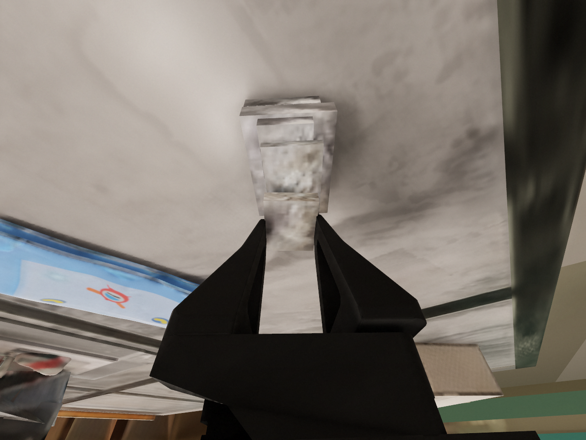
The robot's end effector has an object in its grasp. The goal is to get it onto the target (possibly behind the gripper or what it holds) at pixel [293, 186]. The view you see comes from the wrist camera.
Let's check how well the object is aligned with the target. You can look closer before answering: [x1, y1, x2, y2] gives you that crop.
[170, 90, 370, 290]
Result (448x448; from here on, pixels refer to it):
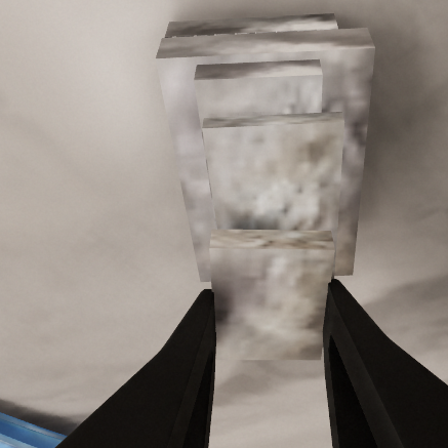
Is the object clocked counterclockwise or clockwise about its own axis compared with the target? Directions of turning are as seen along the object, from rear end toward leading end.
clockwise
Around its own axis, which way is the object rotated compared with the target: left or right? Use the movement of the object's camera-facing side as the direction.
right
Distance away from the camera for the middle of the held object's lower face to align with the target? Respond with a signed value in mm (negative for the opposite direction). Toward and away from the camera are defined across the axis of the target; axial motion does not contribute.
-17.5
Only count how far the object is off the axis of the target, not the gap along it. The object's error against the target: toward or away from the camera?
Away
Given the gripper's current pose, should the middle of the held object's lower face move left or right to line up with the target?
right
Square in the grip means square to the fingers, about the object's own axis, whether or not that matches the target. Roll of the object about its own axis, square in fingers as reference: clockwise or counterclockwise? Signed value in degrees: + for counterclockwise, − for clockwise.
0
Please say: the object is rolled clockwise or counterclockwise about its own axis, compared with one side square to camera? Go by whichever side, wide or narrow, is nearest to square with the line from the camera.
clockwise
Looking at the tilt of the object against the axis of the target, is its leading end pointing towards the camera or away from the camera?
away
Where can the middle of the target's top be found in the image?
(277, 216)
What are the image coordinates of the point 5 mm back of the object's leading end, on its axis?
(270, 300)
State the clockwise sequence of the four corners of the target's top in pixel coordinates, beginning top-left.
(201, 127), (345, 121), (334, 283), (225, 288)
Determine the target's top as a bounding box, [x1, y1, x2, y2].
[201, 121, 345, 288]
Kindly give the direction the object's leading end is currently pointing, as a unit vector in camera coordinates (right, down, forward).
[-0.03, -0.63, 0.78]
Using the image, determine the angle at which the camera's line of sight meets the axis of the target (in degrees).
38 degrees
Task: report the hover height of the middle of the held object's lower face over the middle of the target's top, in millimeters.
9.5 mm
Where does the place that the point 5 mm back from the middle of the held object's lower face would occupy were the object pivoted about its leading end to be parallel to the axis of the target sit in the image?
(270, 302)
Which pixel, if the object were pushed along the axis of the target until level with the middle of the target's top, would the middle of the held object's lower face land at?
(269, 265)
